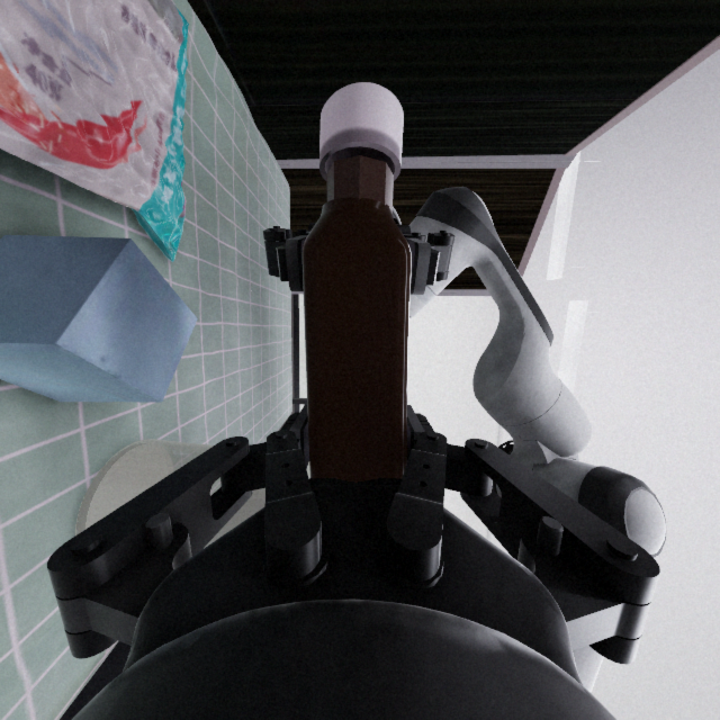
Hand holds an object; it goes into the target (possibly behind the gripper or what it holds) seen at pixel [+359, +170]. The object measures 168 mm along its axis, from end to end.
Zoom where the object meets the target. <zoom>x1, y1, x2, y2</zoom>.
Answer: <zoom>190, 130, 510, 450</zoom>
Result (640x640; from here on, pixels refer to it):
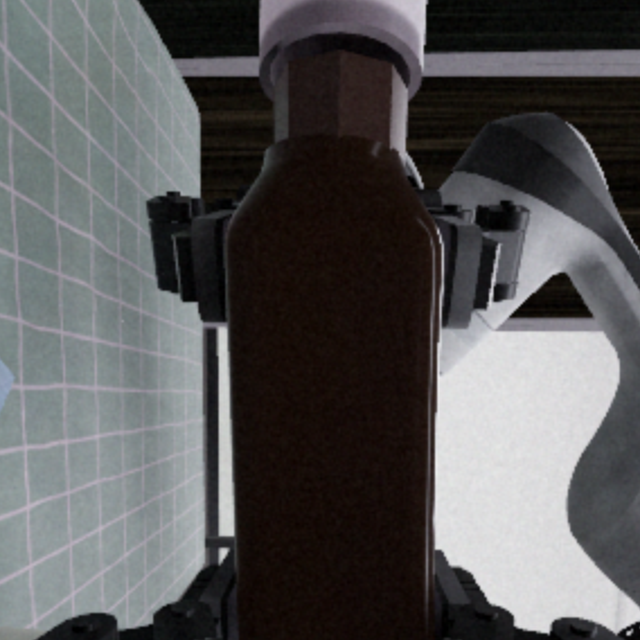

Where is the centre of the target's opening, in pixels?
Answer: (340, 79)

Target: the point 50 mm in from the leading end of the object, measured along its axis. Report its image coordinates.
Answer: (338, 315)

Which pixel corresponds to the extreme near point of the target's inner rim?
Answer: (340, 31)

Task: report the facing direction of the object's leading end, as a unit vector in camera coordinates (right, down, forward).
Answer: [0.01, -0.98, -0.19]

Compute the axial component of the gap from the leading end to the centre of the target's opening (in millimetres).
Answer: 2.1 mm

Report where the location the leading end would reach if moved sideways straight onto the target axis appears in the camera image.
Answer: (339, 89)

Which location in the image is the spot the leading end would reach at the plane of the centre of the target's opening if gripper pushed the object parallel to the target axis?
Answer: (340, 78)

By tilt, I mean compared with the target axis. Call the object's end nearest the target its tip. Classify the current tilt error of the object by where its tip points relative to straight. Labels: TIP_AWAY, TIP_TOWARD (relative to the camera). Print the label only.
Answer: TIP_TOWARD

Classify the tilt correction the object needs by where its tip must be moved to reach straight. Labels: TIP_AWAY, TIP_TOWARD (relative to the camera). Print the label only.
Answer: TIP_AWAY
